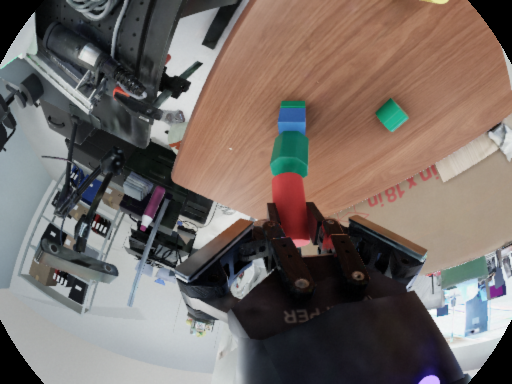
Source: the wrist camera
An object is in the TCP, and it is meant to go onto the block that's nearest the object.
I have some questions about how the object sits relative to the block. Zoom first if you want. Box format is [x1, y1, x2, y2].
[230, 140, 360, 270]
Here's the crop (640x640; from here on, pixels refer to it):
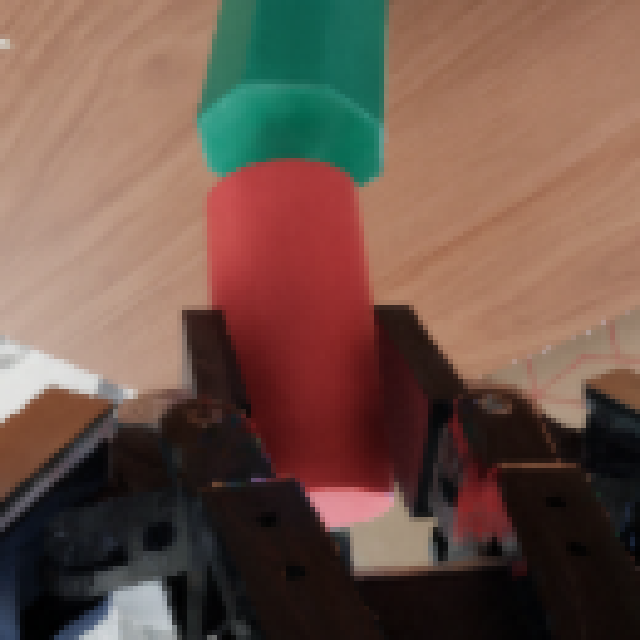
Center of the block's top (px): (290, 149)
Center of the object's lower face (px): (281, 200)
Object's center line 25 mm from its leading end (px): (292, 318)
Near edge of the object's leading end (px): (288, 157)
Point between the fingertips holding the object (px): (292, 356)
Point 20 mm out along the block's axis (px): (282, 229)
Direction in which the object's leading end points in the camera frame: [0.00, -0.88, 0.47]
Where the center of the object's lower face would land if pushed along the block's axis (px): (288, 144)
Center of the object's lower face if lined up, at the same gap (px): (284, 205)
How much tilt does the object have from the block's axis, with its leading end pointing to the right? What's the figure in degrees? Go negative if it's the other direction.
-10
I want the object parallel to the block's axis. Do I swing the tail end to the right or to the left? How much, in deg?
10 degrees left
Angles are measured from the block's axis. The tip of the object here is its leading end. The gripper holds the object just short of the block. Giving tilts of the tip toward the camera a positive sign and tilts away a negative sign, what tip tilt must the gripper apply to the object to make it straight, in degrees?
-6°
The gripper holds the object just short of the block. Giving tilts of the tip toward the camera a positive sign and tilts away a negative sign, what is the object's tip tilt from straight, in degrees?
+6°
